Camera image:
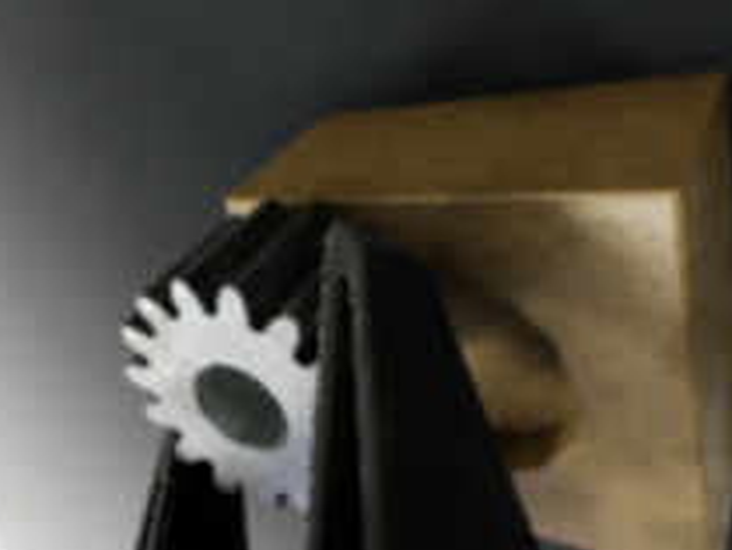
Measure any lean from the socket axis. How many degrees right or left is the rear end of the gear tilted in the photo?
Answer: 2.3° right.

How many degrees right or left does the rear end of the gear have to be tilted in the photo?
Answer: 2.3° left.

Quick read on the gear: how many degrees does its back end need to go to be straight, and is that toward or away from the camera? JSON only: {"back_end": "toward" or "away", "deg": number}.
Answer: {"back_end": "away", "deg": 6.8}

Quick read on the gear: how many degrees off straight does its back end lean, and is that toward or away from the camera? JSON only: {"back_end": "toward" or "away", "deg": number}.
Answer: {"back_end": "toward", "deg": 6.8}

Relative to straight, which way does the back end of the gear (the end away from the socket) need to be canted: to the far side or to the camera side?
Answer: Far side

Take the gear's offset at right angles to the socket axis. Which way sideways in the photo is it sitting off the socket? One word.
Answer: left

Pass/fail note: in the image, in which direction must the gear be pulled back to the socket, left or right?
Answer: Right

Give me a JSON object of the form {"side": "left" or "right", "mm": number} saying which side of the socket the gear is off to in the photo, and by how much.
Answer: {"side": "left", "mm": 20.8}
